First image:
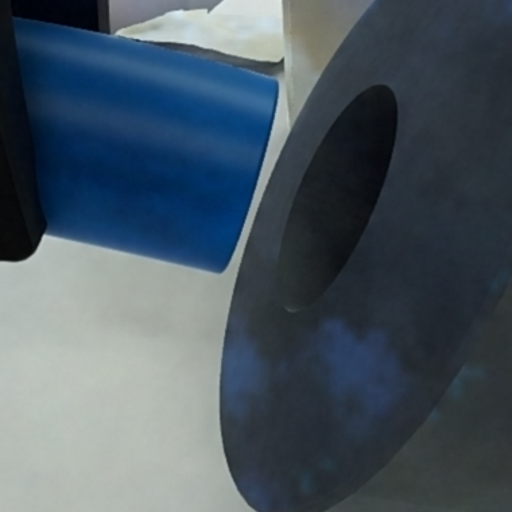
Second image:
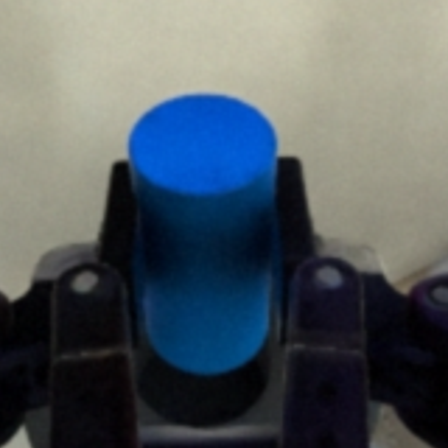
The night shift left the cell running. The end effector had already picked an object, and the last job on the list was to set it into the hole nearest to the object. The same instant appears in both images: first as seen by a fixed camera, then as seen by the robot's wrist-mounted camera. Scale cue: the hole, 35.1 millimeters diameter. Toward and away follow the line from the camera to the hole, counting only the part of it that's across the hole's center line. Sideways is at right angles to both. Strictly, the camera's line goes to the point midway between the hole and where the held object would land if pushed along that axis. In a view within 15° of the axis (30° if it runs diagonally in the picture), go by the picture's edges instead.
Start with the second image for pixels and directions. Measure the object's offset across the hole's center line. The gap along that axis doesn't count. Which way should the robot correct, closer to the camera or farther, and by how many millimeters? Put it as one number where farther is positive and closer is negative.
-3.8 mm
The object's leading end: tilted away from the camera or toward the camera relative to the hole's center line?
Toward
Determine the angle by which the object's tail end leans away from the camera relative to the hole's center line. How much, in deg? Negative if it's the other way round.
7.0
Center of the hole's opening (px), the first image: (329, 194)
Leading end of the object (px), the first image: (247, 176)
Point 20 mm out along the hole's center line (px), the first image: (197, 142)
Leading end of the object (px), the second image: (207, 321)
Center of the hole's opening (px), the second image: (200, 358)
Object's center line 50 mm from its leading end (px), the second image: (203, 175)
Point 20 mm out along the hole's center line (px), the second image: (199, 318)
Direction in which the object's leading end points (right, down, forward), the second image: [0.02, 0.75, 0.66]
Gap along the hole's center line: 11.3 mm
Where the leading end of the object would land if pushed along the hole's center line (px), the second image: (207, 343)
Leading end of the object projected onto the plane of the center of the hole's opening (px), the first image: (317, 203)
